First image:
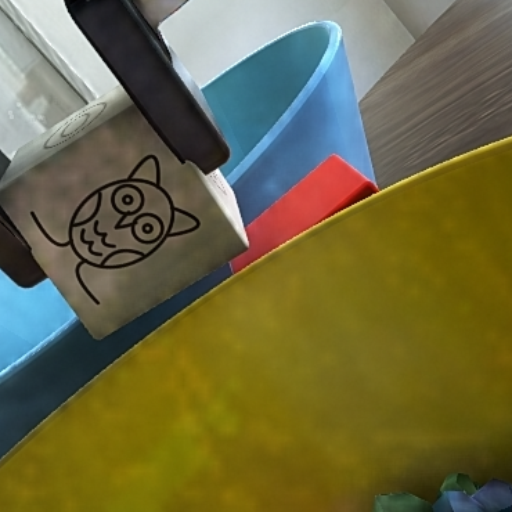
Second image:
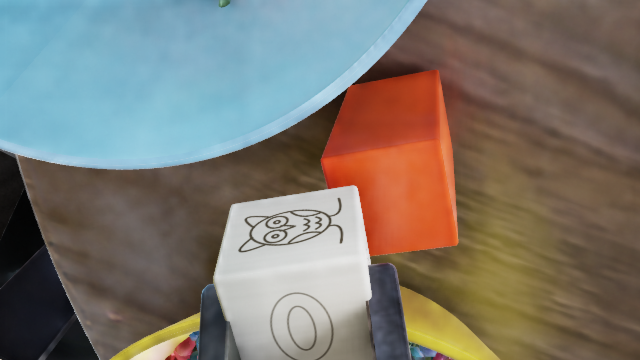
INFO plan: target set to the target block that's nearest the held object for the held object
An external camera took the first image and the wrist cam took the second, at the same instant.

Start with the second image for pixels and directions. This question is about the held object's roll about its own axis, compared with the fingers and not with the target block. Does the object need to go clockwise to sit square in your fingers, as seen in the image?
Yes

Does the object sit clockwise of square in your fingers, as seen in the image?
No

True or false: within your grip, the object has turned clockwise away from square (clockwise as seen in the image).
False

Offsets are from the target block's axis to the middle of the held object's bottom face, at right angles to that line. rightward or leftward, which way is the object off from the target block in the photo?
leftward

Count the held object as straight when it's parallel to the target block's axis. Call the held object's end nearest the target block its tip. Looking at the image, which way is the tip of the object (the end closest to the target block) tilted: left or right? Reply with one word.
left

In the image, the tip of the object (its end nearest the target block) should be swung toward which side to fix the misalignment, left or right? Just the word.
right

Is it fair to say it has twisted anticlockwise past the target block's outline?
No

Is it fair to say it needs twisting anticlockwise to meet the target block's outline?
Yes

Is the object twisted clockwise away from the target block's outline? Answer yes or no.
Yes

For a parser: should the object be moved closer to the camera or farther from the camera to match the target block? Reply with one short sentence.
It should be moved closer to the camera.
